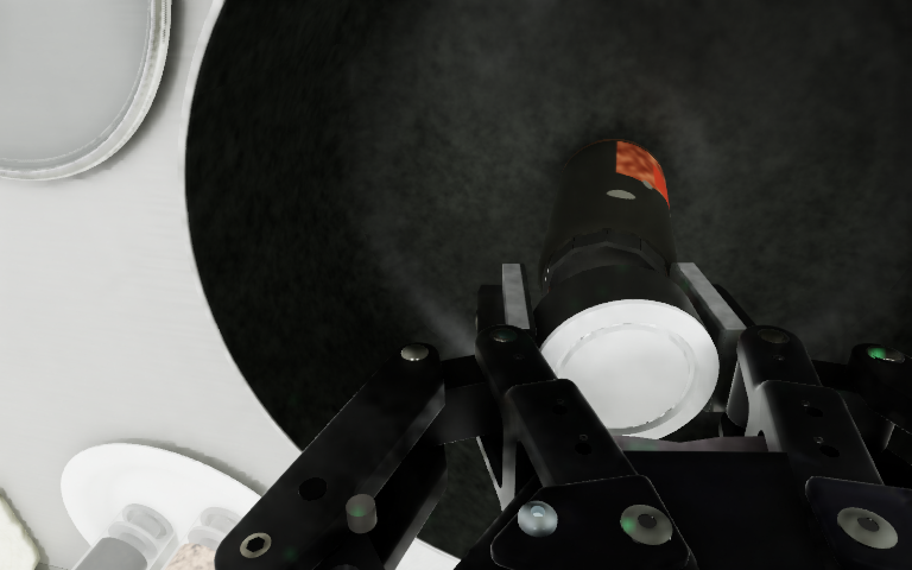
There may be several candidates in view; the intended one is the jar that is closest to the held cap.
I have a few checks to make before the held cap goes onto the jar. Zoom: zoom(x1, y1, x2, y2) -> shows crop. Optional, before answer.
zoom(420, 200, 760, 540)
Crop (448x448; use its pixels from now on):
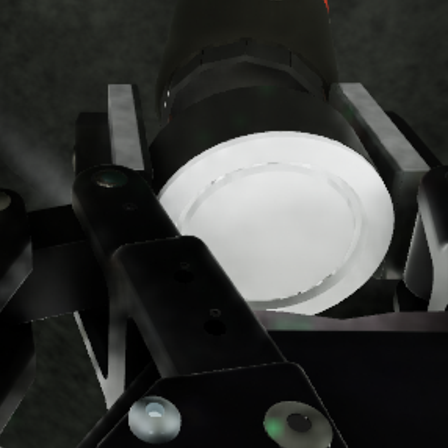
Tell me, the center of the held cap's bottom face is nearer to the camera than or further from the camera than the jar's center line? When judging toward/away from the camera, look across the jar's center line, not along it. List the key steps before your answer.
Leading end at [248, 181], jar at [243, 128]
Gap along the axis ≈ 23.5 mm
Pushed straight on, it lands at [251, 115]
Its miss has a component of 13.3 px nearer to the camera
Scale that way ≈ 3.95 px/mm
Offset = 13.3 / 3.95 = 3.4 mm
Final answer: Nearer
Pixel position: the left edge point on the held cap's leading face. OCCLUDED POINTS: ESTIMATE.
[138, 187]
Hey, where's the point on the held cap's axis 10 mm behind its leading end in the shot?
[260, 214]
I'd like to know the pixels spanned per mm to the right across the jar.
4.8
